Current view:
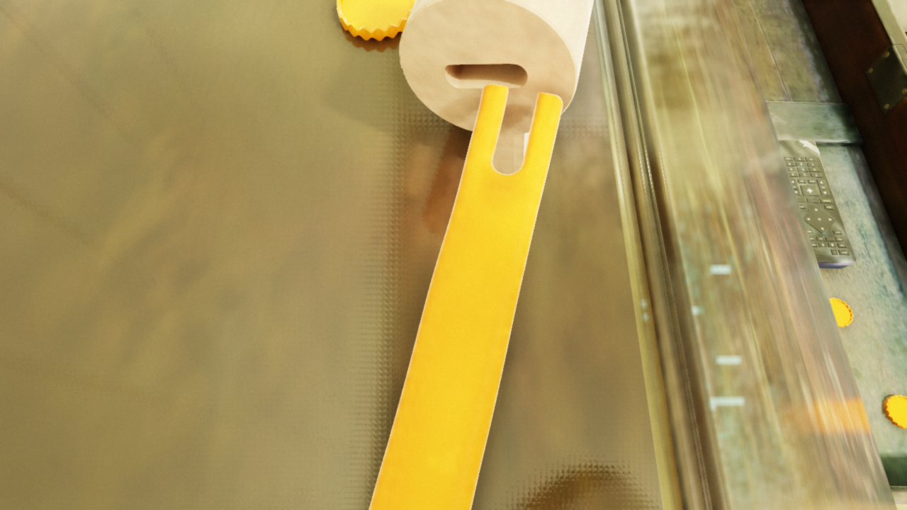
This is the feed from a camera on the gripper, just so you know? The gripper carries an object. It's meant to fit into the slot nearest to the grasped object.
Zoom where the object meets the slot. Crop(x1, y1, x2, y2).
crop(300, 0, 680, 380)
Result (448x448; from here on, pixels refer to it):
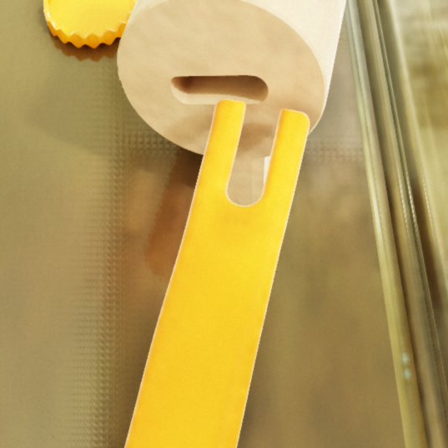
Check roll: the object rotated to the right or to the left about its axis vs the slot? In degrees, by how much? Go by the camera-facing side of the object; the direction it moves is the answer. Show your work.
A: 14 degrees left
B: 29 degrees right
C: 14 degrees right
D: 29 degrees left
Across its leading end, its midline runs from (218, 100) to (310, 117)
Matched to the slot, that would run from (219, 107) to (311, 110)
So it's rolled about 14° to the right
So: C
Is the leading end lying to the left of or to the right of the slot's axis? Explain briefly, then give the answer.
Leading end at (263, 108), slot at (218, 90)
Gap along the axis ≈ 2.7 mm
Pushed straight in, it lands at (266, 99)
Its miss has a component of 48.5 px to the right
Scale that way ≈ 4.49 px/mm
Offset = 48.5 / 4.49 = 10.8 mm
So: Right
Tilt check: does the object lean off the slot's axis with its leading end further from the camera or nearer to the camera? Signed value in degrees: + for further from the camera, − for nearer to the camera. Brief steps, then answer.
Leading end at (263, 108)
50 mm back along its center line: (212, 322)
If it were straight, that would be at (212, 311)
The difference has a component of 13.1 px further from the camera
At about 2.07 px/mm, that's 13.1 / 2.07 = 6.3 mm
Its tail end leans asin(6.3 / 50) = 7° that way, so its leading end points nearer to the camera
So: -7
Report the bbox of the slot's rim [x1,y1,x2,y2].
[170, 75, 268, 104]
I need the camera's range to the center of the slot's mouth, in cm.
13.6 cm
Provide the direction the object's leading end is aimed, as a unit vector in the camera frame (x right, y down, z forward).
[0.24, -0.93, 0.28]
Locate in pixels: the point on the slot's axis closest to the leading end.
(215, 99)
